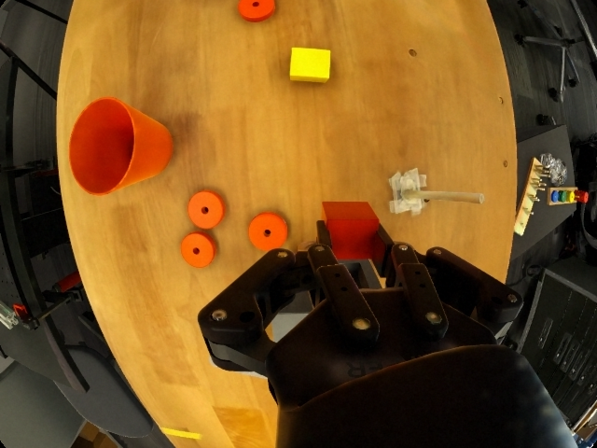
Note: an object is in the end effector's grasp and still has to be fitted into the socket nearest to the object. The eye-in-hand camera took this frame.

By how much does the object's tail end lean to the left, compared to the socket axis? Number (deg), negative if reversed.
0

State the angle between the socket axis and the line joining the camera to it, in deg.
54°

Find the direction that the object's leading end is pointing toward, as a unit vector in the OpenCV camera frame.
[0.01, 0.91, 0.42]

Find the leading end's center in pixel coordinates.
x=346, y=247

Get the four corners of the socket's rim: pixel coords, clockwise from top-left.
x=318, y=264, x=359, y=262, x=370, y=288, x=323, y=291

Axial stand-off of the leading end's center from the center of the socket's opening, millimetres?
32 mm

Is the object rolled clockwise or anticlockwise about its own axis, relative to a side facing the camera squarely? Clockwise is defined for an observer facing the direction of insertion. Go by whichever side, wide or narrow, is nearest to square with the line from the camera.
anticlockwise

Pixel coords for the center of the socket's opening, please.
x=343, y=275

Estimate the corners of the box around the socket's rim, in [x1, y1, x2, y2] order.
[318, 262, 370, 291]

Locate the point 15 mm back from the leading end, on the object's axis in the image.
x=347, y=227

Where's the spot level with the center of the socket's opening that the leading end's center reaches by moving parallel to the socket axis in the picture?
x=342, y=283

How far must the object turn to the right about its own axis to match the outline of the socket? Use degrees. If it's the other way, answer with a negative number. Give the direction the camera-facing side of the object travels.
2

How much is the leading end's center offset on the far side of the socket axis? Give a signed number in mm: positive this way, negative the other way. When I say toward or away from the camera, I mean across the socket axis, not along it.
-10

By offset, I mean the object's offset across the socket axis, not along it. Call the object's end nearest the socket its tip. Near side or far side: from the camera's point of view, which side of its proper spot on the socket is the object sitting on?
Near side

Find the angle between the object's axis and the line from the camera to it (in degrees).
60°

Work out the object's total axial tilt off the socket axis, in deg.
0°
